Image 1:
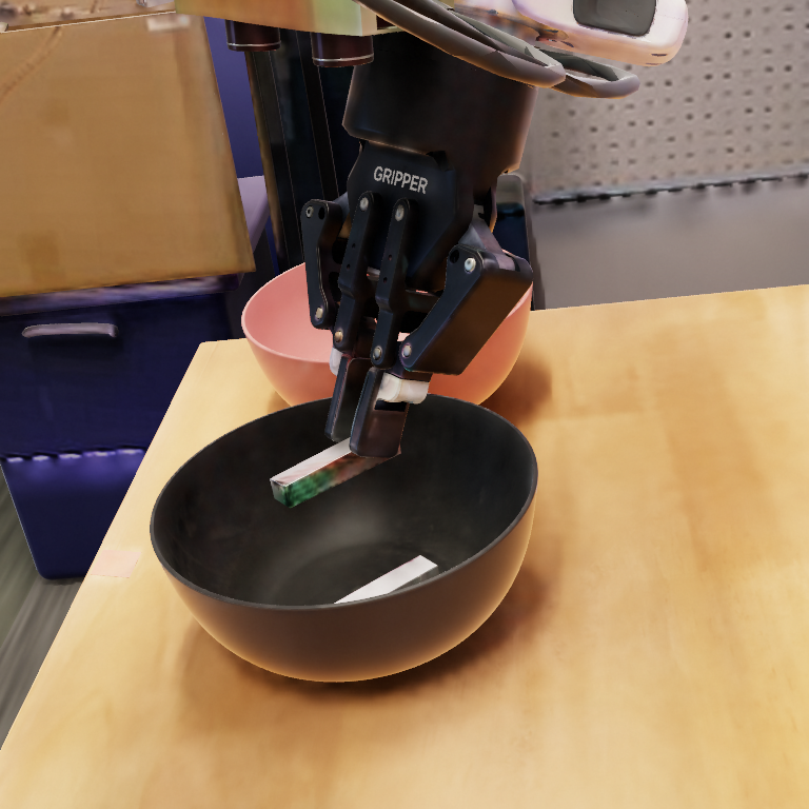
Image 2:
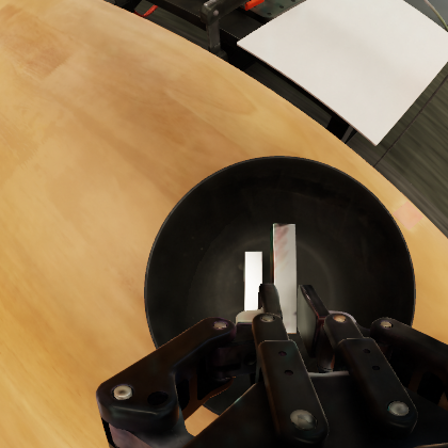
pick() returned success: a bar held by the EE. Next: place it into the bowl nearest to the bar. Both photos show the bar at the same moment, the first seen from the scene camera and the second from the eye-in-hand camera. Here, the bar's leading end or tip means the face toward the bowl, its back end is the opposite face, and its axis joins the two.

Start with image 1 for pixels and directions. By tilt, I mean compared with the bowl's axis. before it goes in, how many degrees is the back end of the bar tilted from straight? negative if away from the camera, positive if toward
-2.1°
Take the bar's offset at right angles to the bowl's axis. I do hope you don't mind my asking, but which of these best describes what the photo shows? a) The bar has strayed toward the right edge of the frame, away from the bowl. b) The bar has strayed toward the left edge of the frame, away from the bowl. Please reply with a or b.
b
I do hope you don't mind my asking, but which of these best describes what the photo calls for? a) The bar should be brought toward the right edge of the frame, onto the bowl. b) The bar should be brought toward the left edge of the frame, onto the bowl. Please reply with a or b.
a
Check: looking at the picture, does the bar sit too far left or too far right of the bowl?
Too far left
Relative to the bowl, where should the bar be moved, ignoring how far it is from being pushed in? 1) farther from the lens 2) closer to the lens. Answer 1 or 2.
1
